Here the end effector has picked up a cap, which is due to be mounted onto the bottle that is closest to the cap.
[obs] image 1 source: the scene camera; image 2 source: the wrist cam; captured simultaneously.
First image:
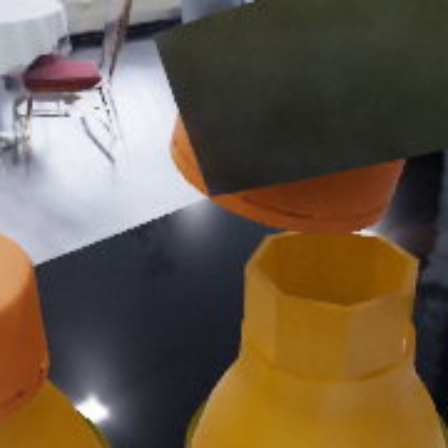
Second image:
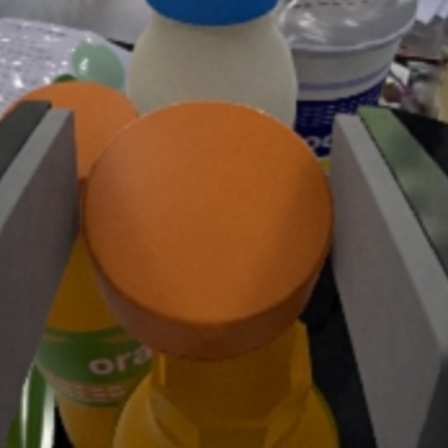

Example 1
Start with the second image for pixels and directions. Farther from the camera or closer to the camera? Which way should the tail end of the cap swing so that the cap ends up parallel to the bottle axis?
farther

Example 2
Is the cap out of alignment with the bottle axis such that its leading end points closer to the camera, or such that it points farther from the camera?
farther

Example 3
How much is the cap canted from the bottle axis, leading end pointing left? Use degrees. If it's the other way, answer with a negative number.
1

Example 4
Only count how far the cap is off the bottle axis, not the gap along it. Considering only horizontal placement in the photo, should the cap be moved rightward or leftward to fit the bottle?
It should be moved rightward.

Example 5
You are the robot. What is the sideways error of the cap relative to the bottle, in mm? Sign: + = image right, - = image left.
-4.3 mm

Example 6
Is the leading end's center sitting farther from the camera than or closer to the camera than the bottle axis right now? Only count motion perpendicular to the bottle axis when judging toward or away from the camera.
farther

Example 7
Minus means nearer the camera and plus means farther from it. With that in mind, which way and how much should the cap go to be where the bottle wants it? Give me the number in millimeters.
-7.8 mm
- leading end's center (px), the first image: (279, 172)
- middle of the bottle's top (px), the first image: (333, 263)
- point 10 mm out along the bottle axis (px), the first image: (337, 205)
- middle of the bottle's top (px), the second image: (231, 355)
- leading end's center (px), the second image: (206, 256)
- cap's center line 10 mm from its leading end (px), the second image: (207, 227)
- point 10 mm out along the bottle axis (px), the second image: (233, 322)
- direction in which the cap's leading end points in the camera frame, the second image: [0.00, 0.44, 0.90]
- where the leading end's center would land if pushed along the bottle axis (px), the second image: (205, 312)
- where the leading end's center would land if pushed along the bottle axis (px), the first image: (276, 266)

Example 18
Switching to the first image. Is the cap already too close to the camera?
Yes
